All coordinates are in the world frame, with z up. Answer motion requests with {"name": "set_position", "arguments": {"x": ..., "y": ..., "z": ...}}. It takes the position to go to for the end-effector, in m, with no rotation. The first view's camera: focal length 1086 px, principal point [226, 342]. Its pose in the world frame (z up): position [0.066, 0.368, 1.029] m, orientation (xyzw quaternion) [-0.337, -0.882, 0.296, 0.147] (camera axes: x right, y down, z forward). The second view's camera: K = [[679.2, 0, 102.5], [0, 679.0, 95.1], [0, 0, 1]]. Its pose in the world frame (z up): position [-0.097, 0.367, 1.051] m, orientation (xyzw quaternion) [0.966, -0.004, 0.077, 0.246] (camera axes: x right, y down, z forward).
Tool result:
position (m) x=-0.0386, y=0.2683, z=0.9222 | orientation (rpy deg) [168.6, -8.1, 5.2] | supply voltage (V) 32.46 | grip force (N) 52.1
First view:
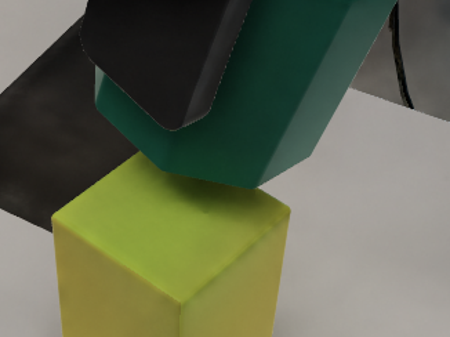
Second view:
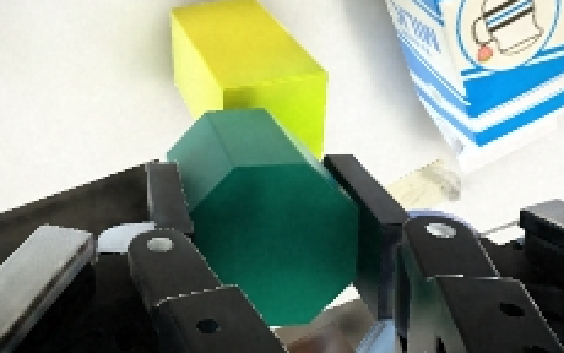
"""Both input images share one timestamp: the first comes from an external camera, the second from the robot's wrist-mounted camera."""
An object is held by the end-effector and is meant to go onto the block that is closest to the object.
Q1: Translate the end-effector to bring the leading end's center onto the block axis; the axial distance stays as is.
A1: {"name": "set_position", "arguments": {"x": -0.0248, "y": 0.2765, "z": 0.9222}}

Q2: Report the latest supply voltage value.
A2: 32.46 V

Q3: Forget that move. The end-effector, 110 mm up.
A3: {"name": "set_position", "arguments": {"x": -0.0386, "y": 0.2683, "z": 1.0322}}
